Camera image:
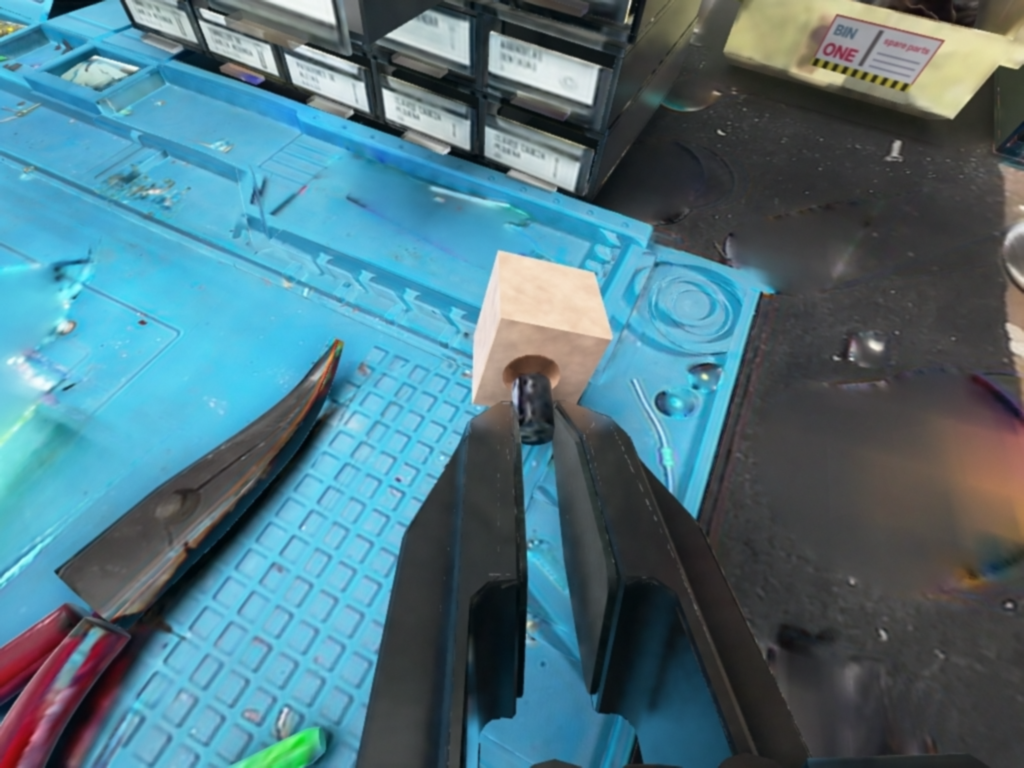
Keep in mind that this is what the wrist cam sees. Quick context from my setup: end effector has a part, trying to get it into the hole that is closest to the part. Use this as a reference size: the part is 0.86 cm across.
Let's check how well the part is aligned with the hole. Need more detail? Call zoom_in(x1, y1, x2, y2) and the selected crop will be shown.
zoom_in(470, 350, 590, 470)
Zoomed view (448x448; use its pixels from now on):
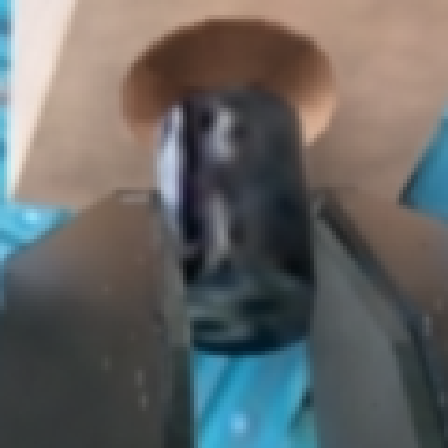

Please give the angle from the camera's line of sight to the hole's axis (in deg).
45

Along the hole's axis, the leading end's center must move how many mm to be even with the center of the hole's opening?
3.0 mm

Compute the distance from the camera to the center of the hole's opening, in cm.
10.7 cm

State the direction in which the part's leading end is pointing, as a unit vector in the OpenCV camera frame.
[-0.04, -0.77, 0.63]

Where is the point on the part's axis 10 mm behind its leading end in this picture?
(241, 277)

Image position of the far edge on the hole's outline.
(236, 172)

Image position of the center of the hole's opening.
(229, 98)

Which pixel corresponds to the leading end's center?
(229, 135)

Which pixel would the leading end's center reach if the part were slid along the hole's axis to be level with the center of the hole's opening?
(226, 98)

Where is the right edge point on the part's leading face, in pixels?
(304, 128)
